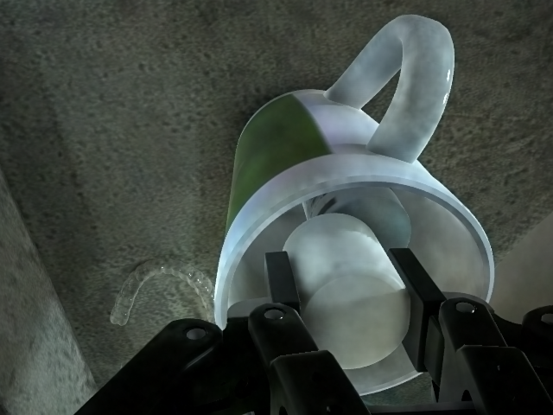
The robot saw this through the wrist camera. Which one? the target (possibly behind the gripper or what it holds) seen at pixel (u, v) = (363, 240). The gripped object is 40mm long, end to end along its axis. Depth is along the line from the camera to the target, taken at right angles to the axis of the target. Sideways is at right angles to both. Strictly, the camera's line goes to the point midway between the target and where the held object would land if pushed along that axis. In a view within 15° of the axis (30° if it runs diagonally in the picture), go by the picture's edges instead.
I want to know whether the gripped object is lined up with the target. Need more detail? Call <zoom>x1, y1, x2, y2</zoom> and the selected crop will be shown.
<zoom>200, 140, 470, 410</zoom>
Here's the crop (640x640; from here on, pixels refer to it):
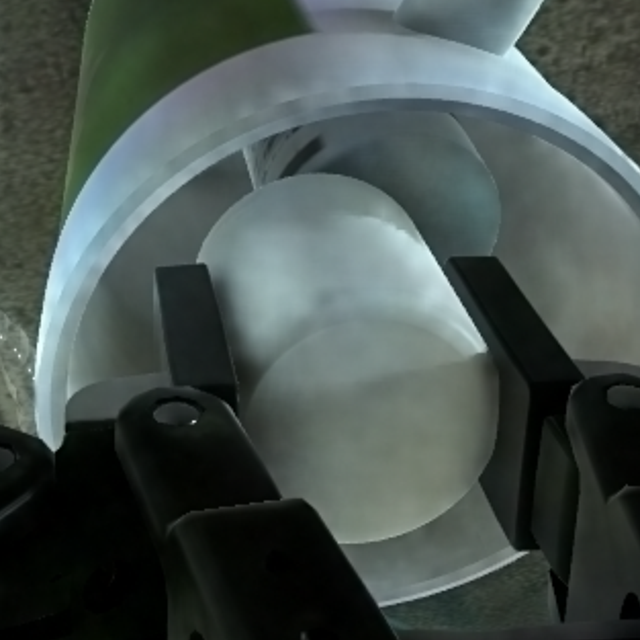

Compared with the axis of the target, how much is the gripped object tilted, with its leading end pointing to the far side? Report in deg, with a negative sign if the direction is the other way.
+11
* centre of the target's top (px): (388, 237)
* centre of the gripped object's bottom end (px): (309, 282)
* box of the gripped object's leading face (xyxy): [191, 173, 425, 386]
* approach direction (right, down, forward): [-0.10, -0.50, 0.86]
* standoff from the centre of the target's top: 4.8 mm
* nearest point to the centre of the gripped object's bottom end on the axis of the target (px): (396, 255)
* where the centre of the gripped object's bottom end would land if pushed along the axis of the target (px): (303, 263)
